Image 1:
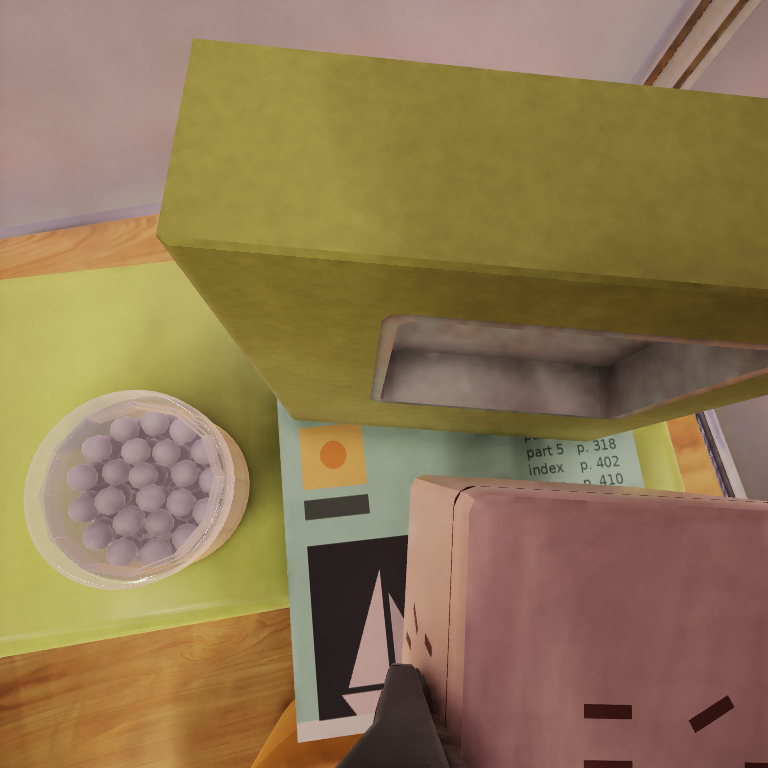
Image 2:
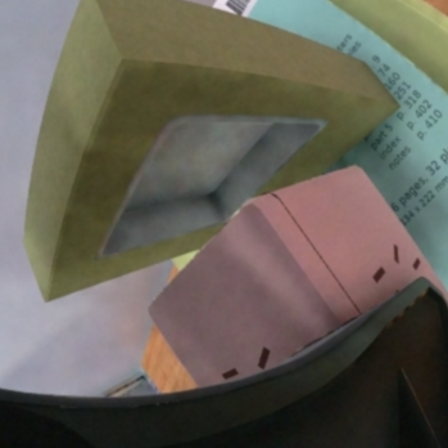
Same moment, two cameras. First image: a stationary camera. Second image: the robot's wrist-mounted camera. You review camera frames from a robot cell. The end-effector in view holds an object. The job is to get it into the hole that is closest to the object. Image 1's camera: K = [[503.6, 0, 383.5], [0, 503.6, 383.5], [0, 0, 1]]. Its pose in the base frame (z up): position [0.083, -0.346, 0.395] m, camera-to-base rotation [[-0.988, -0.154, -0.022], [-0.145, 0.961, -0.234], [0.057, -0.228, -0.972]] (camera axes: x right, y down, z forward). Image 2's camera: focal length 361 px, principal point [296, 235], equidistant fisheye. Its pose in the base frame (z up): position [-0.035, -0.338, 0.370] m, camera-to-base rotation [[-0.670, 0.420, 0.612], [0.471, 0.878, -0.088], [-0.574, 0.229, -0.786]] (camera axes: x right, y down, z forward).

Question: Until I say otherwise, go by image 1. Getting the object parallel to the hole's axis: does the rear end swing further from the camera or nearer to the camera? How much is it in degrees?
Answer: 5° nearer
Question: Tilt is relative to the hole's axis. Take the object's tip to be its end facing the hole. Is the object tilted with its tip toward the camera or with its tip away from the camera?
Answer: It's tilted 5° with its tip toward the camera.
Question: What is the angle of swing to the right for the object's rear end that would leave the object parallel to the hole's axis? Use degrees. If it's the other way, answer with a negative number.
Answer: 1
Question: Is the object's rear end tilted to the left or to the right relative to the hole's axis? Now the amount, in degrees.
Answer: 1° left
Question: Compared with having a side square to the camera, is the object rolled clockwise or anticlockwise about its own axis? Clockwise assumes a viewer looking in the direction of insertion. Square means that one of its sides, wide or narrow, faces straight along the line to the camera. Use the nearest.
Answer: Clockwise
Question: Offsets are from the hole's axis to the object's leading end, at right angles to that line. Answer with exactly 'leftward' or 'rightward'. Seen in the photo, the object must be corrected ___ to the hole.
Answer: leftward
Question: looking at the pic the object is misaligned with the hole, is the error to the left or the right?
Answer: to the right
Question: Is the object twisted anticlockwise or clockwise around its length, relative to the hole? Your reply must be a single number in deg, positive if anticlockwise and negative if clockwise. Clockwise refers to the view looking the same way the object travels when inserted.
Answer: -2
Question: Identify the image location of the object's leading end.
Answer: [575, 486]
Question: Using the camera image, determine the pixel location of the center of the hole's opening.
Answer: [536, 383]
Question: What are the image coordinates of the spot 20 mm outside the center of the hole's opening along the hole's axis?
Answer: [536, 478]
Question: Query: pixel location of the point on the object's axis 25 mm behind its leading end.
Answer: [574, 616]
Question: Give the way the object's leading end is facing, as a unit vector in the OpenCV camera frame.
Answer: [0.06, -0.99, 0.15]
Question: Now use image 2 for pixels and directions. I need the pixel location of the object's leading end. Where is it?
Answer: [251, 232]
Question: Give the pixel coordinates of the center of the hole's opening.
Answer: [208, 188]
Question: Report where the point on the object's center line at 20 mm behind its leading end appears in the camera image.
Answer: [290, 287]
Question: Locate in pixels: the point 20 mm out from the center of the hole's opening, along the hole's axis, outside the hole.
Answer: [238, 240]
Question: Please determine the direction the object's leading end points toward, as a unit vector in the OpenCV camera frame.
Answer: [-0.58, -0.81, 0.07]
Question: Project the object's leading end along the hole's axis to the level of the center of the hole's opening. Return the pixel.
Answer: [218, 175]
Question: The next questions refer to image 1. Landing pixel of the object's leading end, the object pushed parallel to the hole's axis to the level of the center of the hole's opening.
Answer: [573, 385]
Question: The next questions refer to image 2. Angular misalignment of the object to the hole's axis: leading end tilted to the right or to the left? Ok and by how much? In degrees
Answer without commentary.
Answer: 4° left
